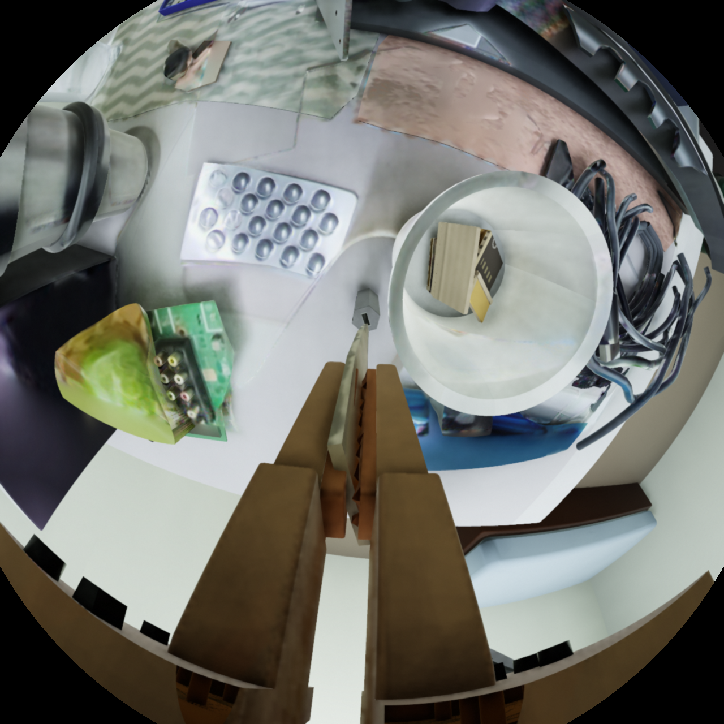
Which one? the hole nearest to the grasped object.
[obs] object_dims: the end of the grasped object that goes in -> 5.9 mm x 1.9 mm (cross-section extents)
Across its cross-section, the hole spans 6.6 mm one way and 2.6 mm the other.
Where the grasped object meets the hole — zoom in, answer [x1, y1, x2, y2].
[340, 280, 440, 380]
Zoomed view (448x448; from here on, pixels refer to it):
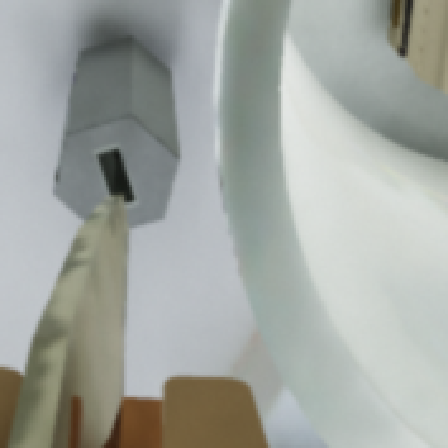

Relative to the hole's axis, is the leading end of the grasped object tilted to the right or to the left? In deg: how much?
1 deg right

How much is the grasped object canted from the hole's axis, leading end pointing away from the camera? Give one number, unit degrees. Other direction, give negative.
9

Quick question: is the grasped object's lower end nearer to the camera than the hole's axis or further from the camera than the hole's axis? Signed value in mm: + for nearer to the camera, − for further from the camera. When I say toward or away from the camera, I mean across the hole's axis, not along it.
0.2
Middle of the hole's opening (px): (116, 177)
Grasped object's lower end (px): (115, 200)
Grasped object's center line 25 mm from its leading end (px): (108, 256)
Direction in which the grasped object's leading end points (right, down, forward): [0.04, -0.33, 0.94]
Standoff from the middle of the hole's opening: 7.7 mm
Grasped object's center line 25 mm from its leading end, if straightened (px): (111, 299)
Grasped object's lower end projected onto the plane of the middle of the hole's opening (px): (116, 175)
